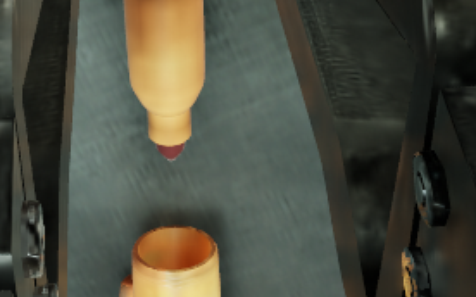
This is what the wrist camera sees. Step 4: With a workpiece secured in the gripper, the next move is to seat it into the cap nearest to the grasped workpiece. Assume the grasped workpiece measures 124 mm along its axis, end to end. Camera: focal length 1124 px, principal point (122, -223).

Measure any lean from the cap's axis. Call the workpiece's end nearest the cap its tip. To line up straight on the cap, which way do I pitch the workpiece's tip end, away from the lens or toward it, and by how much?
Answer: Toward the lens, 9.7°

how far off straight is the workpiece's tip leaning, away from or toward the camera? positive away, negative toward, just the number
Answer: +9.7°

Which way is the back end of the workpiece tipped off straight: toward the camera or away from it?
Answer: The back end is tipped toward the camera.
